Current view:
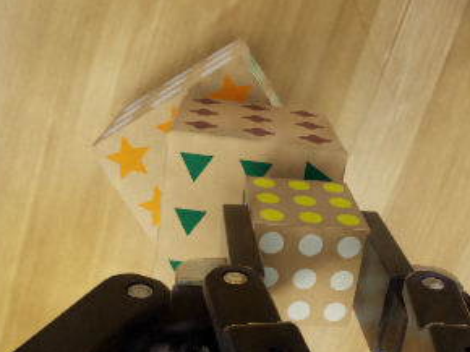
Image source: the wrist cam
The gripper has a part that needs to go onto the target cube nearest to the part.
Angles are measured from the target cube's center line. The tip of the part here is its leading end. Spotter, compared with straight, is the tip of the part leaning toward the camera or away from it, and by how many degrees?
Toward the camera, 5°
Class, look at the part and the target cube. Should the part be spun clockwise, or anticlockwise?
clockwise
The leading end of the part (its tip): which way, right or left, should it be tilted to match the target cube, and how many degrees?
Right, 3°
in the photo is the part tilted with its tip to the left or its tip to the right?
left
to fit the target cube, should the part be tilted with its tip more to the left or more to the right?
right
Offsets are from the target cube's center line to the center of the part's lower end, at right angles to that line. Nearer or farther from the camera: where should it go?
farther
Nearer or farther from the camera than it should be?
nearer
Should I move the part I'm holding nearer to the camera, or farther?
I should move it farther.
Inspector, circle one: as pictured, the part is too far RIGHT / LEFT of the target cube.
Right
